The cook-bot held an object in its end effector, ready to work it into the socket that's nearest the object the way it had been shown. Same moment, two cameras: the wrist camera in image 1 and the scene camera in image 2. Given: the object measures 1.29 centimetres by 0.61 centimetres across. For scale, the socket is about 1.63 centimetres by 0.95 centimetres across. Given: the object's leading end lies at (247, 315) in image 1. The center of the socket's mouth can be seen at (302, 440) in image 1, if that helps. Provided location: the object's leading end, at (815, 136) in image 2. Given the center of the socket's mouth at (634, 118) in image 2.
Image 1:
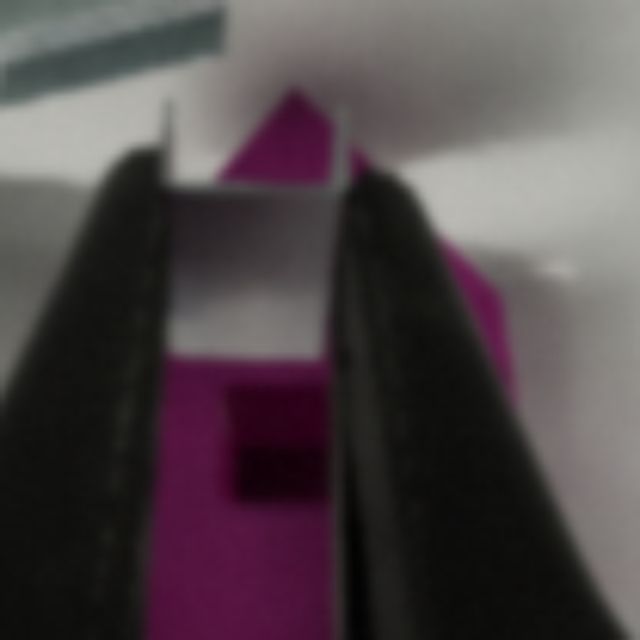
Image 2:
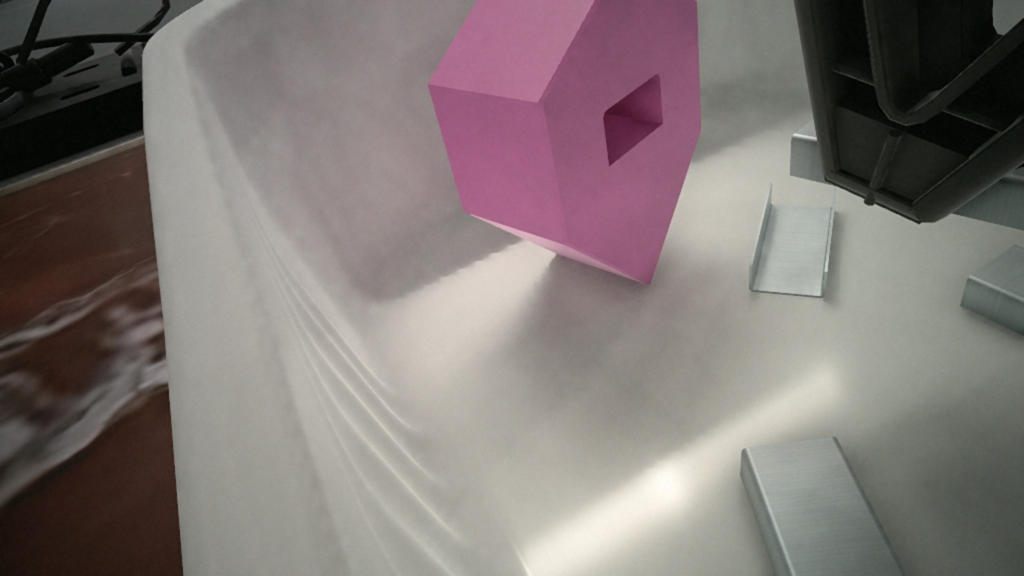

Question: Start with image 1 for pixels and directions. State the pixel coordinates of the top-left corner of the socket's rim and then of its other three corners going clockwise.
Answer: (221, 384), (382, 380), (390, 499), (218, 503)
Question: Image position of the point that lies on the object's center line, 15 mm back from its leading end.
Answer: (251, 234)
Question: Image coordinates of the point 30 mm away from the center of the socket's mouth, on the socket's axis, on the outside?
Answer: (283, 305)
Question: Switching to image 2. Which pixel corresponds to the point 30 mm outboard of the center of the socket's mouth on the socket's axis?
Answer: (815, 148)
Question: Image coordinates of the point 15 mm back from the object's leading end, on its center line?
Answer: (927, 157)
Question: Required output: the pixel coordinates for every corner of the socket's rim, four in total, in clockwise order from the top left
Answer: (602, 113), (659, 71), (663, 123), (609, 166)
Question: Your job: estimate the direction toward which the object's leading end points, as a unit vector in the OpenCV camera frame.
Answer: [-0.66, -0.33, 0.68]
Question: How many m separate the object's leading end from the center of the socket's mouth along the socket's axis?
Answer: 0.0287 m
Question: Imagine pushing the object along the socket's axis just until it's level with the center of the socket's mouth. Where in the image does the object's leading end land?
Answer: (644, 109)
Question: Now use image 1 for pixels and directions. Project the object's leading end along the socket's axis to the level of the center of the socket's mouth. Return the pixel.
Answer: (271, 443)
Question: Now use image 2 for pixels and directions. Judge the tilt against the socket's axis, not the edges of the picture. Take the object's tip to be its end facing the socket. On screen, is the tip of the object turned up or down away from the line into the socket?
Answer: up
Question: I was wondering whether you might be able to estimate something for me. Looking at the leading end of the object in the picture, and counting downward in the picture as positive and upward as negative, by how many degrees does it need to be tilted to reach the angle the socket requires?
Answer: +1.8°
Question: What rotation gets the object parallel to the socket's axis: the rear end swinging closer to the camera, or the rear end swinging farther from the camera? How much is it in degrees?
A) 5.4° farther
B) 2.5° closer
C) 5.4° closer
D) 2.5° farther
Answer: A
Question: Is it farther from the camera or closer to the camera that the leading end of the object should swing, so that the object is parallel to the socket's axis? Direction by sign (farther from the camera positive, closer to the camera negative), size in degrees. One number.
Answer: -5.4
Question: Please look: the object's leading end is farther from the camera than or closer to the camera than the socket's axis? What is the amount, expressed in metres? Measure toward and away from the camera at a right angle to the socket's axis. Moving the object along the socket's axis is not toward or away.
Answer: 0.0026 m farther
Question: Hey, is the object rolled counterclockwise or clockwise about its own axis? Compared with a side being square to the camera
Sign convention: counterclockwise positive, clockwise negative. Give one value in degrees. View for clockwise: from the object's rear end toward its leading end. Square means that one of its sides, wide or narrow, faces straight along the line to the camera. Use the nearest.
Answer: +29.2
